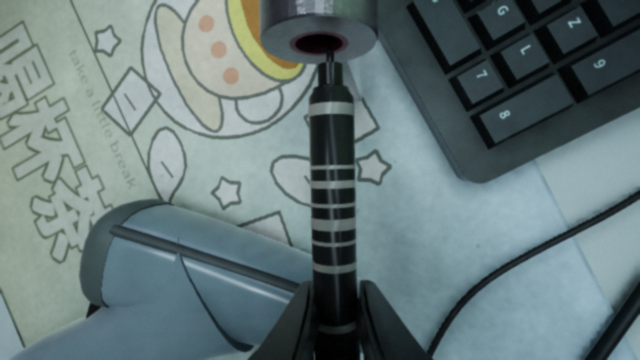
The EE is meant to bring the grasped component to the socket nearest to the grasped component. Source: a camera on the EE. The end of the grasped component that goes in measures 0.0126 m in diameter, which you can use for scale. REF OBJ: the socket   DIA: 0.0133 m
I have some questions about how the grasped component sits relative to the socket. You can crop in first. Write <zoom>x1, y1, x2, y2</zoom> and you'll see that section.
<zoom>230, 0, 460, 230</zoom>
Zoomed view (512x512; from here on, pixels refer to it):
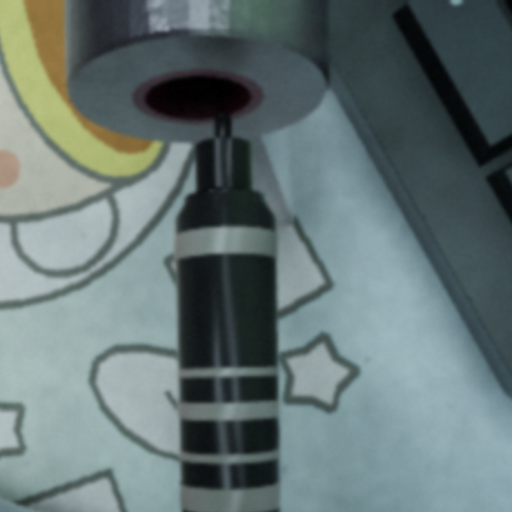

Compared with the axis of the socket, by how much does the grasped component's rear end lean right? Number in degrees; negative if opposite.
0

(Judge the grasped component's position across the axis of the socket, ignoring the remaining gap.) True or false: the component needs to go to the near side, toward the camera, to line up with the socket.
False

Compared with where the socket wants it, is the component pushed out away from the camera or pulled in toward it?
Pulled in

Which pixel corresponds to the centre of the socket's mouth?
(198, 99)

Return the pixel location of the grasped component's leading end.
(222, 111)

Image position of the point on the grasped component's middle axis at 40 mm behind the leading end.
(229, 439)

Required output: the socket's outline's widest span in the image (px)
106 px

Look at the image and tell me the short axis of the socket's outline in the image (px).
43 px

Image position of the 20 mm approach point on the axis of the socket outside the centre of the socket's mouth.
(201, 258)

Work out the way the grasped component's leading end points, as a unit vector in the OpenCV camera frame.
[-0.02, -1.00, -0.04]

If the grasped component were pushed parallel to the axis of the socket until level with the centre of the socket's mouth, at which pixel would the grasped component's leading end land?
(222, 88)
